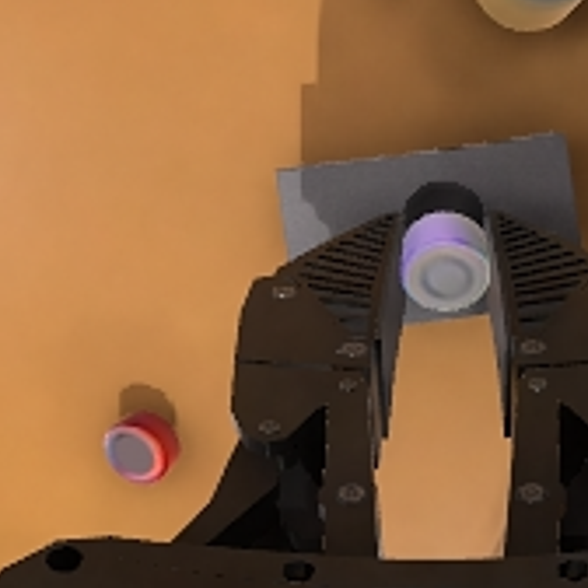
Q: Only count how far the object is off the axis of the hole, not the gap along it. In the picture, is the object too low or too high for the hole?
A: It's too low in the picture.
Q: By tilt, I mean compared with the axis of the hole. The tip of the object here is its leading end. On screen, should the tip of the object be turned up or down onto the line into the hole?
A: down
